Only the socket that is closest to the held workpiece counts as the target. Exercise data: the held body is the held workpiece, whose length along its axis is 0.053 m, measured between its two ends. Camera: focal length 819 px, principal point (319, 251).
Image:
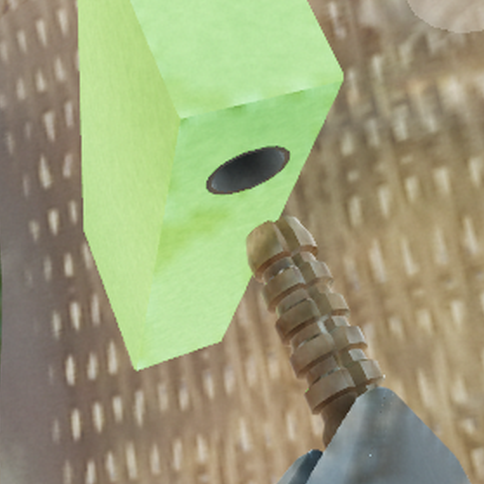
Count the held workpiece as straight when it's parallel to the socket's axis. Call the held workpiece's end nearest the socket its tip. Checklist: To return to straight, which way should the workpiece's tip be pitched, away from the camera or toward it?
The tip should be pitched 6° toward the camera.
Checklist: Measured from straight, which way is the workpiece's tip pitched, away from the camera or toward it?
The tip is pitched 6° away from the camera.
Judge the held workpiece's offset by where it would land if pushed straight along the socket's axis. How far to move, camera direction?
3.0 mm toward the camera.
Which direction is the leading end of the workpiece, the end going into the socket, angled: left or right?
left
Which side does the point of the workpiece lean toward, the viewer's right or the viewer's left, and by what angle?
The viewer's left, 2°
